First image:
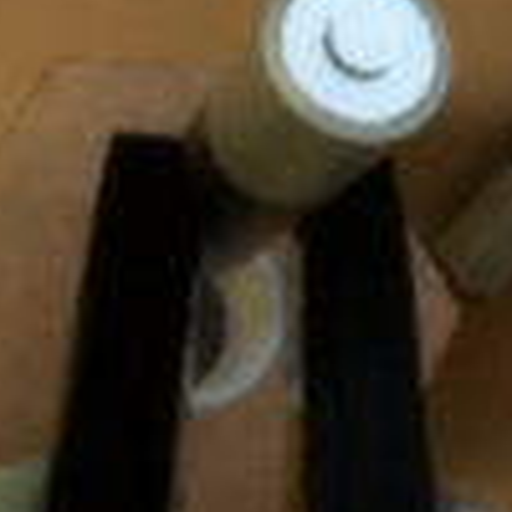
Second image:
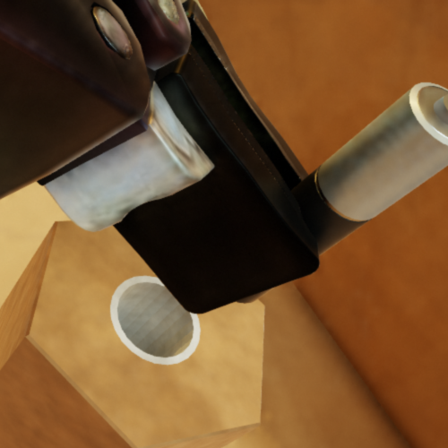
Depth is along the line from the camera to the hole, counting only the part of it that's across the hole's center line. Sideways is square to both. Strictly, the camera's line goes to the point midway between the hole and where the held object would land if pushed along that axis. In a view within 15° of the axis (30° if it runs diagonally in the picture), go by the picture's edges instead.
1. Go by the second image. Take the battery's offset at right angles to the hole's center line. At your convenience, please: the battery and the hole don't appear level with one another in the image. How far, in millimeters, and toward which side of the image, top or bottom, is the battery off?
Toward the bottom, 4.2 mm

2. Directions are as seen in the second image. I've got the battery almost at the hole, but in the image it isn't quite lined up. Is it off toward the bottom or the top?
bottom

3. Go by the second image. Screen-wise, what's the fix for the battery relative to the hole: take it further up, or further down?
Take it further up on the screen.

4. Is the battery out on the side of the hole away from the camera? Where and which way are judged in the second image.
Yes

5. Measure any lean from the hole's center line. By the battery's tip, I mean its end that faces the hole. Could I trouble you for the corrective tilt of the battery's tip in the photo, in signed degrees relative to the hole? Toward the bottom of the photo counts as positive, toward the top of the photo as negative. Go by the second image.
+3°

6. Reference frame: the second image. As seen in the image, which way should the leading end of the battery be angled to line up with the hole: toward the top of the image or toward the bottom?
bottom
